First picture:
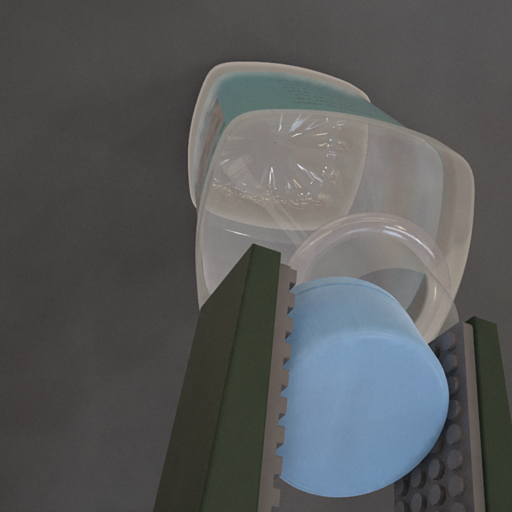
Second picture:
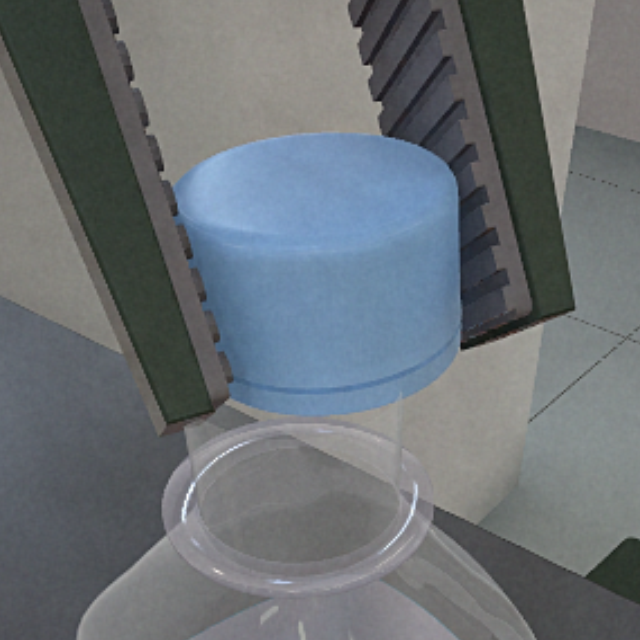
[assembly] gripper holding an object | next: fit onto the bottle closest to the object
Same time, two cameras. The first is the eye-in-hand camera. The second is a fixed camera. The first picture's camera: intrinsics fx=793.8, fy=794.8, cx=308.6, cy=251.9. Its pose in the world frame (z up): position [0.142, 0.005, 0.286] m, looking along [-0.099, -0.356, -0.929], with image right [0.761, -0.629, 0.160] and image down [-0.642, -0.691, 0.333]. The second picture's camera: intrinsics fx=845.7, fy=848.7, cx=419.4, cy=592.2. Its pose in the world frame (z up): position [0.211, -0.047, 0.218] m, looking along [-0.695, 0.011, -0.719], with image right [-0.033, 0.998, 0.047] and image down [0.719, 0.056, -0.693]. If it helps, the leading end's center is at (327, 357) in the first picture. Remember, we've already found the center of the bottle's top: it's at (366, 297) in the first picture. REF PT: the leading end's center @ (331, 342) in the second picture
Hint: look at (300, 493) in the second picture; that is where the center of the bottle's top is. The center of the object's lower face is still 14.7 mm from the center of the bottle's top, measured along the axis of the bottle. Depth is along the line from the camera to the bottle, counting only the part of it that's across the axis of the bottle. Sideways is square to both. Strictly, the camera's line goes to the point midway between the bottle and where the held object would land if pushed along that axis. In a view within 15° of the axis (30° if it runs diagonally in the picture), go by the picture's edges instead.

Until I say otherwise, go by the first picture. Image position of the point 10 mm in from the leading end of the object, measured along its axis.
(342, 388)

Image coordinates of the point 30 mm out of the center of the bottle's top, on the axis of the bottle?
(410, 371)

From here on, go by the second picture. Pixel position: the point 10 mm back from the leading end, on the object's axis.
(321, 262)

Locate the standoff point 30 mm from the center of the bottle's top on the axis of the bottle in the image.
(283, 257)

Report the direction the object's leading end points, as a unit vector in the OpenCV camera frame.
[0.03, 0.69, 0.72]

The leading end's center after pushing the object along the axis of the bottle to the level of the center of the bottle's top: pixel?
(334, 442)

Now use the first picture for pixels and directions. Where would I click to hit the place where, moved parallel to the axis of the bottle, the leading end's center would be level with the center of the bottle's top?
(313, 322)

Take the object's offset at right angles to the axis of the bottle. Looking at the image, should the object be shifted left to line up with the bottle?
No

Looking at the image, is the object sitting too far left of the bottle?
Yes

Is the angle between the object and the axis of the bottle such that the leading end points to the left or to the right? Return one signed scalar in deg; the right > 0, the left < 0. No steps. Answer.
-2

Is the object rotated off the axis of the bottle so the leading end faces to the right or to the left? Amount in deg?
2° left

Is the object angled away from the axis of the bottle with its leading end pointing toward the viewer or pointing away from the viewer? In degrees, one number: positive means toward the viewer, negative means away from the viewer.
+4

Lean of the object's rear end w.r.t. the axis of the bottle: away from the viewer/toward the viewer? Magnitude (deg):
4° away
